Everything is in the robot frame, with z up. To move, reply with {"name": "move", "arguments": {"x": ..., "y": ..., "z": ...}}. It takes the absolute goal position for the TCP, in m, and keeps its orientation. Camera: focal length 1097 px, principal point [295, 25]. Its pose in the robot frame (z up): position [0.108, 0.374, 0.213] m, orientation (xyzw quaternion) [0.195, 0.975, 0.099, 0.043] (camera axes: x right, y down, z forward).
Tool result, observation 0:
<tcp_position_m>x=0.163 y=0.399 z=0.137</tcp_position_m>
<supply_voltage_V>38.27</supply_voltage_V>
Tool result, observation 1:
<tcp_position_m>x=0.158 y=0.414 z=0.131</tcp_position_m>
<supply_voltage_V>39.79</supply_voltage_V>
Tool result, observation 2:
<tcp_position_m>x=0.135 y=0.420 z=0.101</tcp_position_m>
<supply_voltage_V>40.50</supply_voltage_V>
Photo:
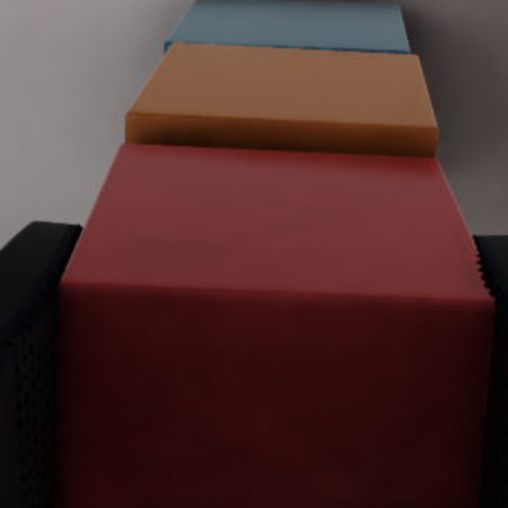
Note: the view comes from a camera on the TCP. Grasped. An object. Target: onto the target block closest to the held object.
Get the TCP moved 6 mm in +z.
{"name": "move", "arguments": {"x": 0.135, "y": 0.420, "z": 0.107}}
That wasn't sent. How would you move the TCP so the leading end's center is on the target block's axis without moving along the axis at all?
{"name": "move", "arguments": {"x": 0.134, "y": 0.417, "z": 0.101}}
